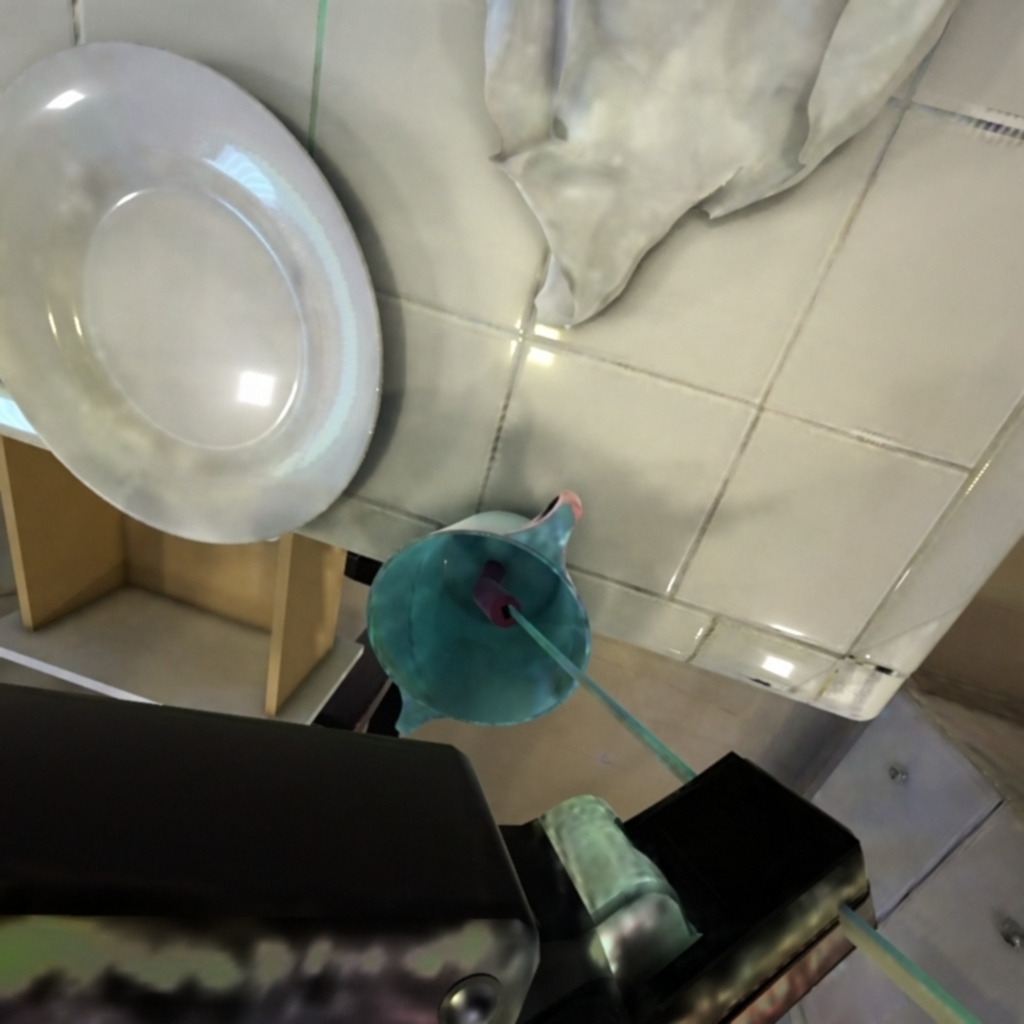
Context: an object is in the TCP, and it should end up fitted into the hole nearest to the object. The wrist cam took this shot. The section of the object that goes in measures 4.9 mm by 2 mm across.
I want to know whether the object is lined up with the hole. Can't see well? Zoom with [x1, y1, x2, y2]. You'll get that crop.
[470, 560, 570, 660]
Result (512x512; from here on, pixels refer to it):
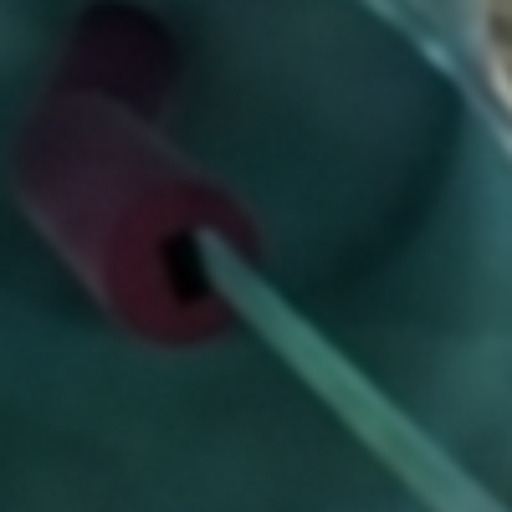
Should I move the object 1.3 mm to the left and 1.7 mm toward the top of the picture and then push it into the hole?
Not yet. That move goes the wrong way. Roll the object 3 deg clockwise, as seen from its back end. Move the object 1.3 mm to the left and 1.7 mm toward the bottom of the picture. Then guide it straight in.
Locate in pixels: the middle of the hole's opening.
(185, 267)
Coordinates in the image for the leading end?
(209, 254)
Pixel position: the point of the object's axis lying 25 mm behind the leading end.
(316, 351)
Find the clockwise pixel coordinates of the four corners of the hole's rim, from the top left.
(158, 242), (191, 229), (211, 292), (178, 306)
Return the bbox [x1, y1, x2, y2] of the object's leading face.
[193, 226, 223, 282]
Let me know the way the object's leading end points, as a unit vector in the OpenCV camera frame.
[-0.31, -0.07, 0.95]
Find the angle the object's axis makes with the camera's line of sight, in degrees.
24
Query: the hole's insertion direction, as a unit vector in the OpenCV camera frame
[-0.30, -0.08, 0.95]
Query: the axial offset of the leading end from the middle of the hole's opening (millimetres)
2.4
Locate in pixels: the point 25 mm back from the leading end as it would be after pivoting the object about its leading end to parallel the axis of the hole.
(313, 352)
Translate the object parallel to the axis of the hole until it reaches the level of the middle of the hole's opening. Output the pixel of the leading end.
(200, 246)
